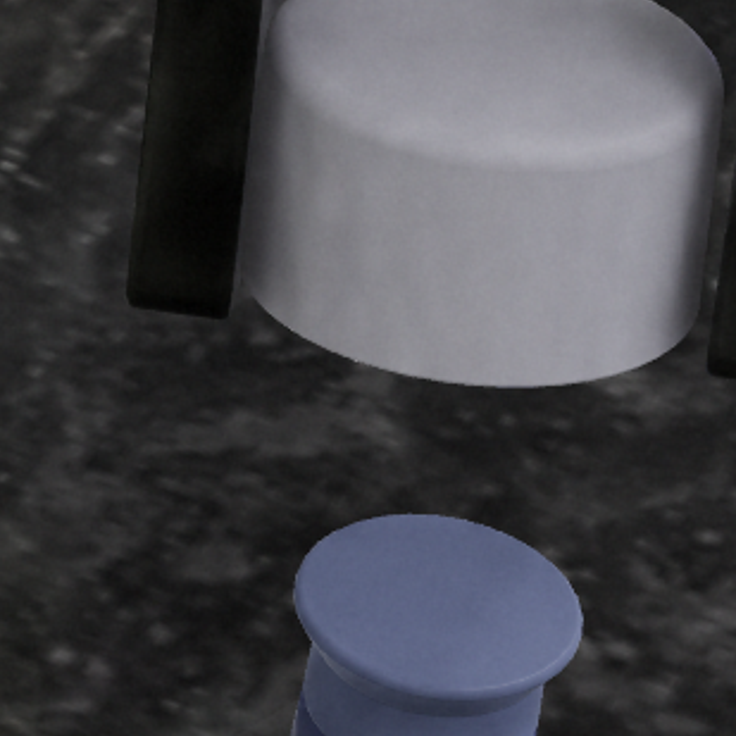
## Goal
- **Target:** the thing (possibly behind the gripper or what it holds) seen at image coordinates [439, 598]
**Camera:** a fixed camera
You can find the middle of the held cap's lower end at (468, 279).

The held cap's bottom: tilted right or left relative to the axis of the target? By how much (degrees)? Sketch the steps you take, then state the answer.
Bottom at (468, 279)
10 mm back along its center line: (484, 148)
If it were straight, that would be at (490, 159)
The difference has a component of 8.0 px left
At about 14.73 px/mm, that's 8.0 / 14.73 = 0.5 mm
Its upper end leans asin(0.5 / 10) = 3° that way, so its bottom points right
Answer: right, 3°

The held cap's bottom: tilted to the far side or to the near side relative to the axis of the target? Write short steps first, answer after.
If it were straight, the held cap would be seen about 56° from end-on
It's seen about 63° from end-on
Its upper end leans 63 - 56 = 7° to the far side, so its bottom points to the near side
Answer: near side

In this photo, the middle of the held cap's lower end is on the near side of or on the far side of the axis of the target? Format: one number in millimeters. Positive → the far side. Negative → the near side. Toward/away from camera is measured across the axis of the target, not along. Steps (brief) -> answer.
Bottom at (468, 279), target at (439, 598)
Gap along the axis ≈ 27.3 mm
Pushed straight on, it lands at (411, 593)
Its miss has a component of 0.1 px to the far side
Scale that way ≈ 8.43 px/mm
Offset = 0.1 / 8.43 = 0.0 mm
Answer: 0.0

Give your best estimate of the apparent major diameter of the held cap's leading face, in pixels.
465 px

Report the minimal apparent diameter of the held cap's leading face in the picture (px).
208 px

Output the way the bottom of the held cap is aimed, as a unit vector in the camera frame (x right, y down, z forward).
[-0.12, 0.86, 0.50]

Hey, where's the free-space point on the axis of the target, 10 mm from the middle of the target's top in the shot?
(460, 486)

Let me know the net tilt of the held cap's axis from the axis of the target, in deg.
8°
